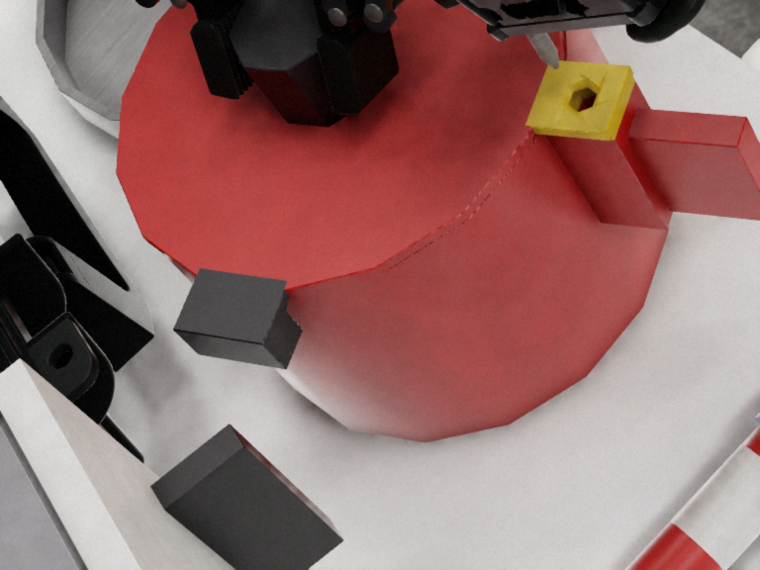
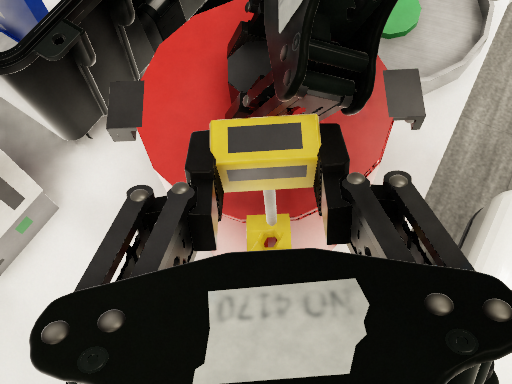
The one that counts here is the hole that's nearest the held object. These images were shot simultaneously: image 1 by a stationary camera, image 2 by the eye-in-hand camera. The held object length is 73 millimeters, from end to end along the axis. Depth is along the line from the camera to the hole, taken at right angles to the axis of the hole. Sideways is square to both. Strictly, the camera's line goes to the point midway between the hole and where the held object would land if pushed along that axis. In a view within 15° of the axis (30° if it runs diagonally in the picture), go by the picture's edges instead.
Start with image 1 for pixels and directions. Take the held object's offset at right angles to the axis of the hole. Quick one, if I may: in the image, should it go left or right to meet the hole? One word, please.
right
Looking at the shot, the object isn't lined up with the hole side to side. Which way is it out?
Left
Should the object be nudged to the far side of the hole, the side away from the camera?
No
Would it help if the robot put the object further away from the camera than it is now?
No
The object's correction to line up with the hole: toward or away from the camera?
Toward
